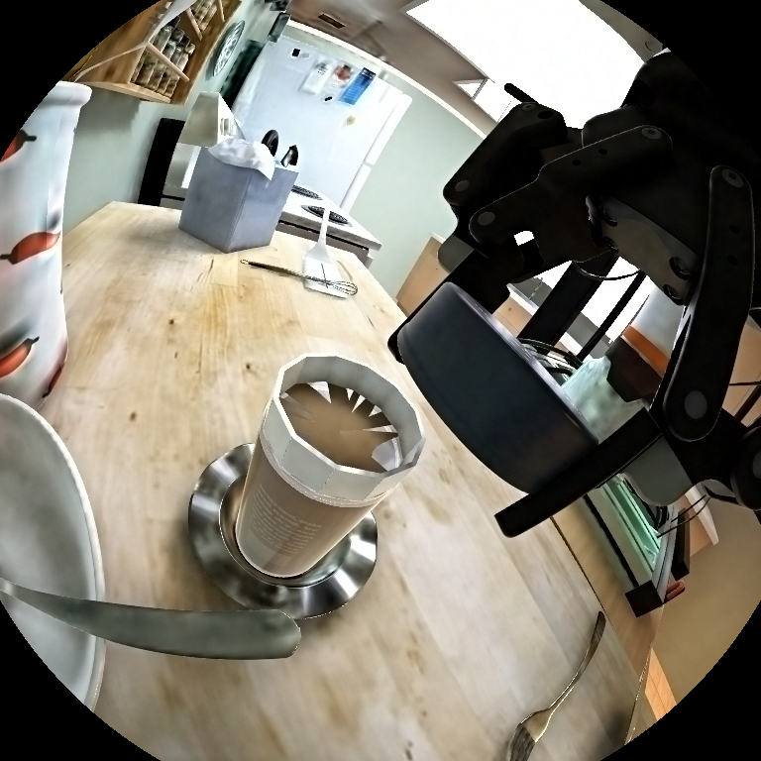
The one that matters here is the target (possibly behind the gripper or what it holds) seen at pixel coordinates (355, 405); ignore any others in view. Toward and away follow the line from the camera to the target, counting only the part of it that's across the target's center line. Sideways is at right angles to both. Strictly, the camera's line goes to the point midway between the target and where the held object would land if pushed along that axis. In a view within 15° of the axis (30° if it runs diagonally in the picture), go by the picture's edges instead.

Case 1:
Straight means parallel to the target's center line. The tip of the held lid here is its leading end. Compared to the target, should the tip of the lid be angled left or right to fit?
Right.
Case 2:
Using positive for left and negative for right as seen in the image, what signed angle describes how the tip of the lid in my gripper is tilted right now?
7°
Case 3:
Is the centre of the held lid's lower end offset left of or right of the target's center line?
right
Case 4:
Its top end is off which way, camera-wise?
Away from the camera.
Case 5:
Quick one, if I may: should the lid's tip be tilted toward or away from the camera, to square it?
Away
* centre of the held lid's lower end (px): [481, 403]
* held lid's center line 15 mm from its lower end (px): [526, 359]
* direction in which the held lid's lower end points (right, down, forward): [-0.60, 0.68, 0.42]
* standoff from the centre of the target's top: 22.0 mm
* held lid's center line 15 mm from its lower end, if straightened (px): [521, 356]
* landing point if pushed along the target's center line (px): [431, 457]
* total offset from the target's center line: 25.4 mm
